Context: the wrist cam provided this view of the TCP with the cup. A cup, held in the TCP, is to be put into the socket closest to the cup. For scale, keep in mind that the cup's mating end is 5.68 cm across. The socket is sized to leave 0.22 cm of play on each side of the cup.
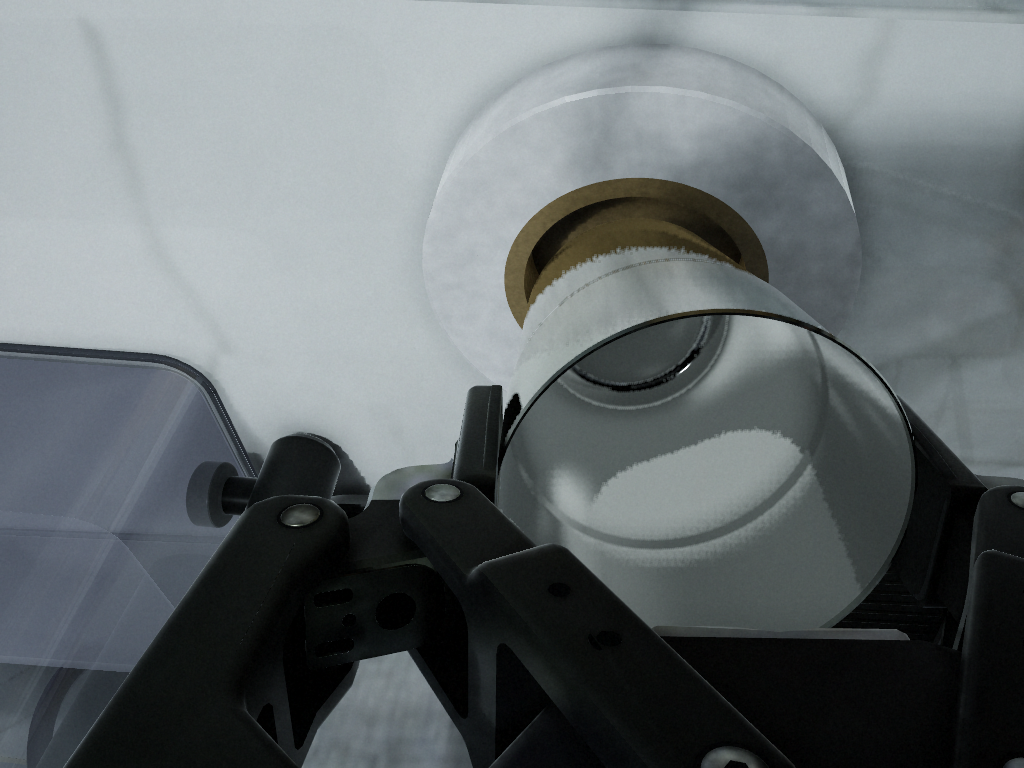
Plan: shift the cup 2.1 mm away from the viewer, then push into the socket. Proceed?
No. Tilt the cup's rear end 8 degrees to the left and 23 degrees away from the viewer, pivoting on its leading end. Then make that move, and slide it straight in.
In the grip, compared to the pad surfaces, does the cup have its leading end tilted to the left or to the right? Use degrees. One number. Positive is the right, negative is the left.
0
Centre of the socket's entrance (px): (633, 289)
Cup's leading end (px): (628, 313)
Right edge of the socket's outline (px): (746, 293)
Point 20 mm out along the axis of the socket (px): (630, 338)
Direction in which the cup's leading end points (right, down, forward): [0.00, -0.39, 0.92]
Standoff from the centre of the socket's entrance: 12.7 mm
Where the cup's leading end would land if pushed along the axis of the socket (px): (629, 283)
